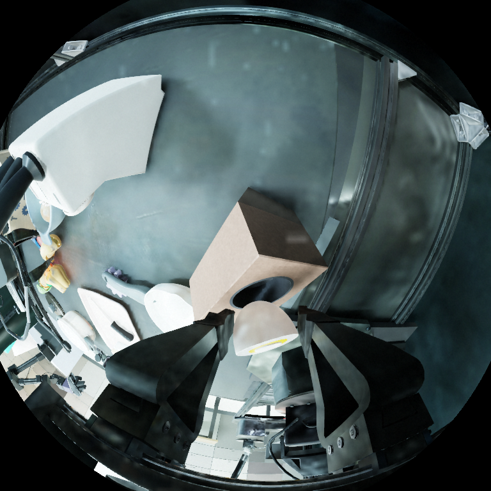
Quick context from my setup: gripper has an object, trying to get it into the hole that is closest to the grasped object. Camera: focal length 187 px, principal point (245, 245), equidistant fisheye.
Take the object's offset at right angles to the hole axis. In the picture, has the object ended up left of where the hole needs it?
Yes
